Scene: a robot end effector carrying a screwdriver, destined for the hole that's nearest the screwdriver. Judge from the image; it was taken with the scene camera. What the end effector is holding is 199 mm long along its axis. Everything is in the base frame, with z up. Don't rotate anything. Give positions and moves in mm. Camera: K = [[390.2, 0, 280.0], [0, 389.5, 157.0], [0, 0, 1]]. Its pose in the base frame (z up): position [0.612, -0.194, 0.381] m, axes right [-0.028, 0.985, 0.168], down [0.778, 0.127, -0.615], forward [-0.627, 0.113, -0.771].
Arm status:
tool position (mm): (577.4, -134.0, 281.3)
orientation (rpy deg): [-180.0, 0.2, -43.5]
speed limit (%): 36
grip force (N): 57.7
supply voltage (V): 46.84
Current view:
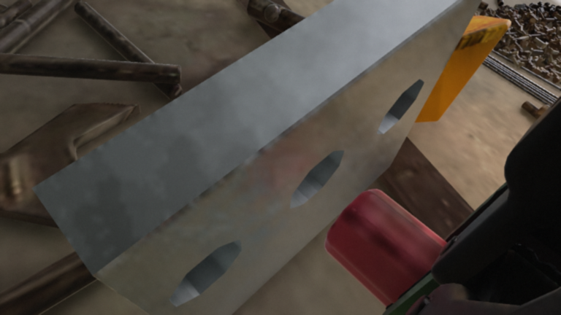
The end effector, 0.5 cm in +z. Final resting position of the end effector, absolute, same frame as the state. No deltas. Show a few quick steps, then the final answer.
Now at (577.4, -134.0, 281.3)
Move by (0.0, 0.0, 5.0)
x: 577.4 + 0.0 = 577.4
y: -134.0 + 0.0 = -134.0
z: 281.3 + 5.0 = 286.3
Answer: (577.4, -134.0, 286.3)
